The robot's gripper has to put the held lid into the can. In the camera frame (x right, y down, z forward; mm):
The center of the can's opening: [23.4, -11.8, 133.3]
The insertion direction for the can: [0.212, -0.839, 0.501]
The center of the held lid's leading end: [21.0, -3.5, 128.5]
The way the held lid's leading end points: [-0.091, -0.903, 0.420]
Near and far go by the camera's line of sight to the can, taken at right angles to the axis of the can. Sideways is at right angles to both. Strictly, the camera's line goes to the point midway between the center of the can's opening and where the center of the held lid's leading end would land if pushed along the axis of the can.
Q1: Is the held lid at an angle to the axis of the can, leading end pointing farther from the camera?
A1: No

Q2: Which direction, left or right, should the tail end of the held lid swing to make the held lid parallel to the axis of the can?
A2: Left

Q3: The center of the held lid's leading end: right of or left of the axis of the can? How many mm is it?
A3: 0.3 mm left
